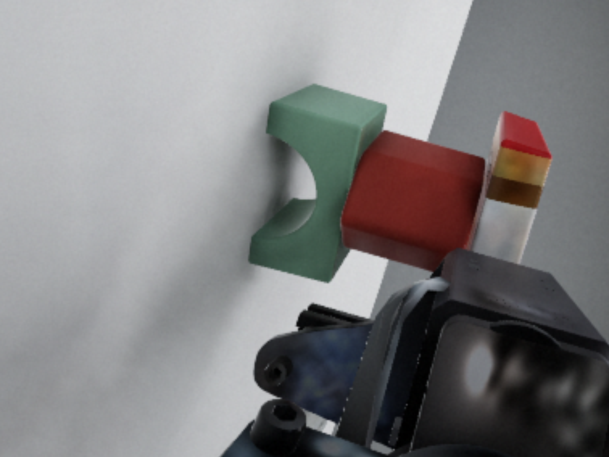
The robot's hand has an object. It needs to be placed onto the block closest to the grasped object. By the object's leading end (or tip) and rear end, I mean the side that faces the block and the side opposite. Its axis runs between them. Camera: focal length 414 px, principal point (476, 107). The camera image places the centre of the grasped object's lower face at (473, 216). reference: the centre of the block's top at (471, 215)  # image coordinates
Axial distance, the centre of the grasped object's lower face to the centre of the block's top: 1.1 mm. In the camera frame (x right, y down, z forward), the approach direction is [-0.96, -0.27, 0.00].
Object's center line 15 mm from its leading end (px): (512, 227)
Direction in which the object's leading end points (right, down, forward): [-0.96, -0.26, 0.01]
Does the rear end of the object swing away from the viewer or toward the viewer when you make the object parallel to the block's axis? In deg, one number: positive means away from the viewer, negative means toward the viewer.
1
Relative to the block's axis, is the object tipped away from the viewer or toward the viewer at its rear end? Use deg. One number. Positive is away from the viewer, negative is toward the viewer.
-1
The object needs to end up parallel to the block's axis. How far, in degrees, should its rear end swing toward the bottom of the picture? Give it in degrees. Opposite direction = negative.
0
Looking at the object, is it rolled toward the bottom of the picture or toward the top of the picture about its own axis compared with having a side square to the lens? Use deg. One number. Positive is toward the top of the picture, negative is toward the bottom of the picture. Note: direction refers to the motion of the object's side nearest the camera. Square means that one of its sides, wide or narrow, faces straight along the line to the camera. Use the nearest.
-26
